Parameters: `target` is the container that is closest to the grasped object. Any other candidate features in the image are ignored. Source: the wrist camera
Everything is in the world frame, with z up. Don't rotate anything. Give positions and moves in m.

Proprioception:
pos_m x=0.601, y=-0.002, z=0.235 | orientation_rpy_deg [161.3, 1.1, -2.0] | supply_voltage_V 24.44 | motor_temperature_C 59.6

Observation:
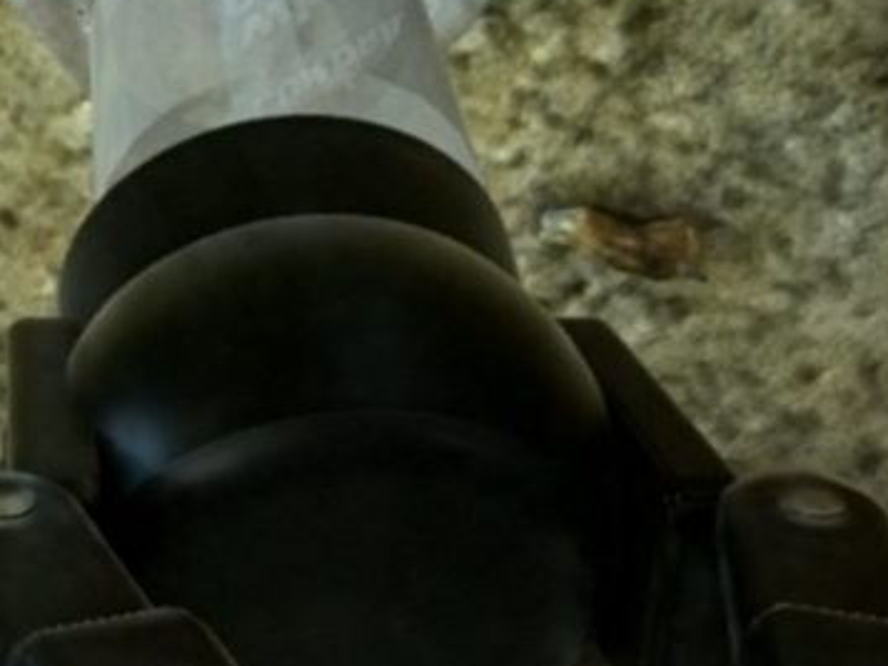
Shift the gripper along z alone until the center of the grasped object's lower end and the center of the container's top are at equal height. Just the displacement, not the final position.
x=0.000, y=0.000, z=-0.009

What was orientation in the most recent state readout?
[161.3, 1.1, -2.0]

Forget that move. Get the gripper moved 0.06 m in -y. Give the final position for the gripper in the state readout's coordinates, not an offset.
x=0.601, y=-0.062, z=0.235
